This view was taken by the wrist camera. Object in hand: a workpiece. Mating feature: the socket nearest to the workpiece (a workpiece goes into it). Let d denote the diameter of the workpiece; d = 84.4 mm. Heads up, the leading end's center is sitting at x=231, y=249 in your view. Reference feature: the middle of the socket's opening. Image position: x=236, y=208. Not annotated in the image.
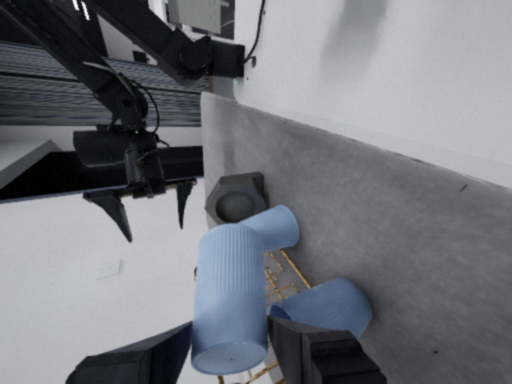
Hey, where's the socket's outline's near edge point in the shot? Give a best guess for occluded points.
x=236, y=191
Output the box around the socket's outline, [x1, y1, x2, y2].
[215, 191, 256, 224]
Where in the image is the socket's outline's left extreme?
x=215, y=209
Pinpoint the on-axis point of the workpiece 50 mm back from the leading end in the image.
x=231, y=285
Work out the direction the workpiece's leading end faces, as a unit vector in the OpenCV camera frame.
[-0.12, -0.46, 0.88]
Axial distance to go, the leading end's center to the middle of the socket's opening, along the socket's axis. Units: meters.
Can't tell exactly at this size: roughly 0.1230 to 0.1600 m. A closer look would help.
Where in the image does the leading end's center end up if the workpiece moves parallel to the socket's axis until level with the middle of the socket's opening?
x=232, y=194
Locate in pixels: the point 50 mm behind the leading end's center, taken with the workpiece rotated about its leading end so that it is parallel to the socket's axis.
x=230, y=287
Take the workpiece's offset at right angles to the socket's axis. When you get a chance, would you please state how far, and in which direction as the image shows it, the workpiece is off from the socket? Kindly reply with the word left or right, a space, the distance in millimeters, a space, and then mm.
left 7.0 mm
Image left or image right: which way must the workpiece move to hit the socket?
Image right
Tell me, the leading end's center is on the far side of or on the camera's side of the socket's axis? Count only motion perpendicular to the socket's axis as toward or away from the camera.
Camera's side
